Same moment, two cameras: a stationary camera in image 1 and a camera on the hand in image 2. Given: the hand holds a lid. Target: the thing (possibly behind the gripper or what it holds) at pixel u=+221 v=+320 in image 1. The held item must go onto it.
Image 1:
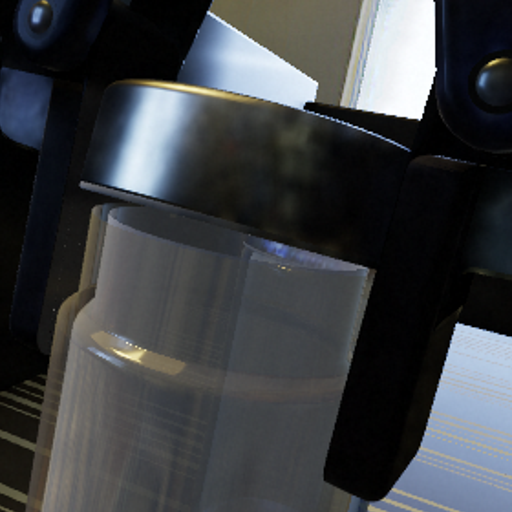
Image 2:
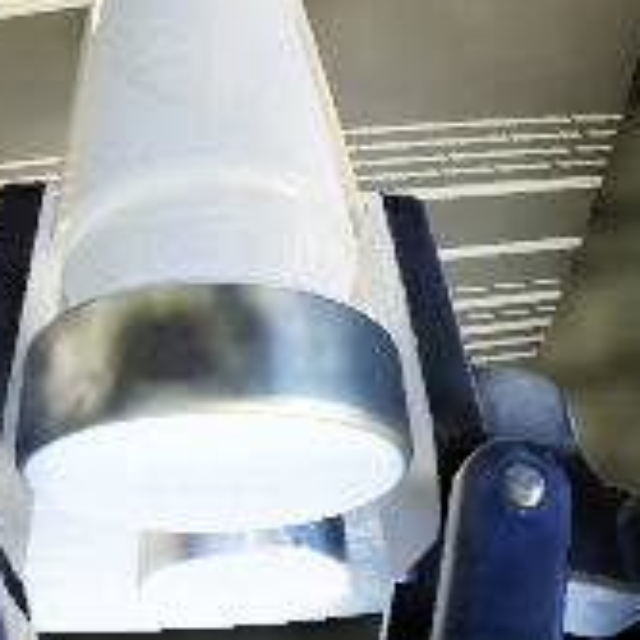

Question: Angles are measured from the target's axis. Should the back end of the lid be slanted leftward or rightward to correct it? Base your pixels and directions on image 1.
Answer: It should be slanted leftward.

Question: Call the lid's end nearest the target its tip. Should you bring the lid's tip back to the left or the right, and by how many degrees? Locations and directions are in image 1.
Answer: The right, 4°

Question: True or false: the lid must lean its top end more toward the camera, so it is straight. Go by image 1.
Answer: True
